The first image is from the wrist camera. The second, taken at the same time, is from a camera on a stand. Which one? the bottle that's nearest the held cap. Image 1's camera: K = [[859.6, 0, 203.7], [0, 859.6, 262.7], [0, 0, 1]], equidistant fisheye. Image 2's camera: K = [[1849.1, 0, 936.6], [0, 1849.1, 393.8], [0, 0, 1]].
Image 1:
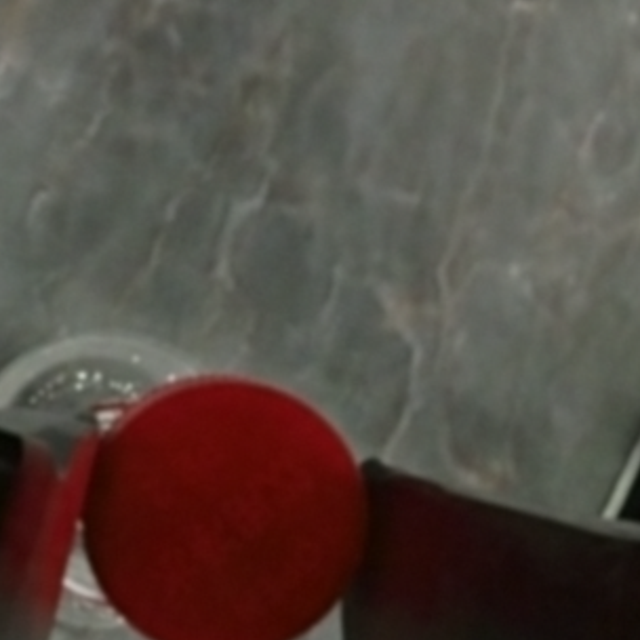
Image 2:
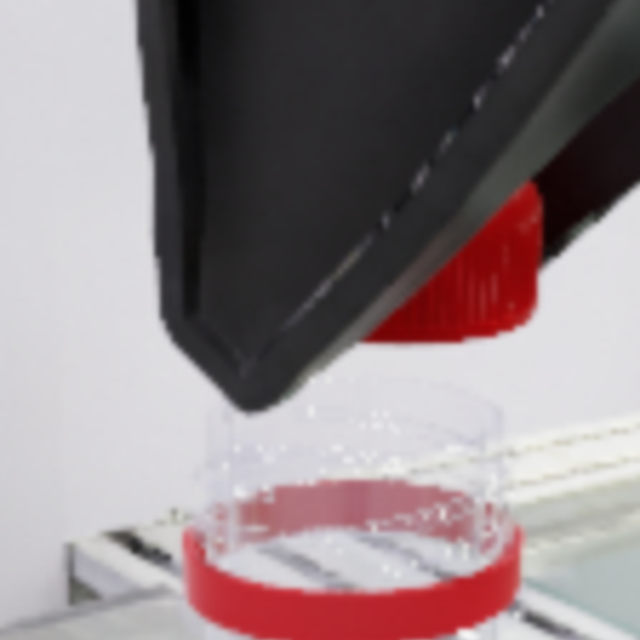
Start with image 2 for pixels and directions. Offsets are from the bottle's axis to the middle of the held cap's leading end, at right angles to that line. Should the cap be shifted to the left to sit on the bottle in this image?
Yes

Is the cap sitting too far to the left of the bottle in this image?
No

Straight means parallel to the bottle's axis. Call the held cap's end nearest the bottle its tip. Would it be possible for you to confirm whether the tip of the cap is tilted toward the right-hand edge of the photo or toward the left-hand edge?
It is tilted toward the left-hand edge.

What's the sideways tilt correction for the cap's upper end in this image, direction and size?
Left, 2°

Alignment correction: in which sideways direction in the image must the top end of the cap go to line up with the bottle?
Left

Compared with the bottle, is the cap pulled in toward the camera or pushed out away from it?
Pushed out

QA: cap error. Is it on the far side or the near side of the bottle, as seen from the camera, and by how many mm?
Far side, 9 mm

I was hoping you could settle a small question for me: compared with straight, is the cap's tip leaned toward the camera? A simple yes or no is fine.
No

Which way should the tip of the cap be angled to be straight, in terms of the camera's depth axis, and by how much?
Toward the camera, 3°

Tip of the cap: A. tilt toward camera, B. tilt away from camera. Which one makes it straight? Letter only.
A
